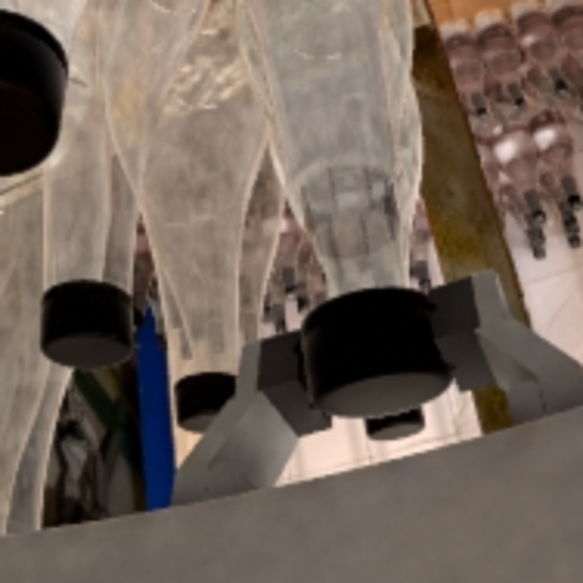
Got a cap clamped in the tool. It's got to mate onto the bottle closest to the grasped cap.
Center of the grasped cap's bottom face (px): (369, 319)
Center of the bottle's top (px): (353, 236)
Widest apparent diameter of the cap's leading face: 140 px
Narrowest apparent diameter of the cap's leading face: 58 px
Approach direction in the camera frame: [-0.19, -0.85, 0.49]
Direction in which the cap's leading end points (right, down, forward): [-0.19, -0.85, 0.50]
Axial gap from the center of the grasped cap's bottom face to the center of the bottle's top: 28.3 mm
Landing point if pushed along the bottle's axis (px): (349, 210)
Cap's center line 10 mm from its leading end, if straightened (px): (377, 362)
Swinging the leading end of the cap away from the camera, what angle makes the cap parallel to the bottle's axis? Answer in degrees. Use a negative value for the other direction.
0
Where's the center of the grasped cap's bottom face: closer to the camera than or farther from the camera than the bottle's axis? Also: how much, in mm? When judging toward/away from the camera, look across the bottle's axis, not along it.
11.9 mm closer
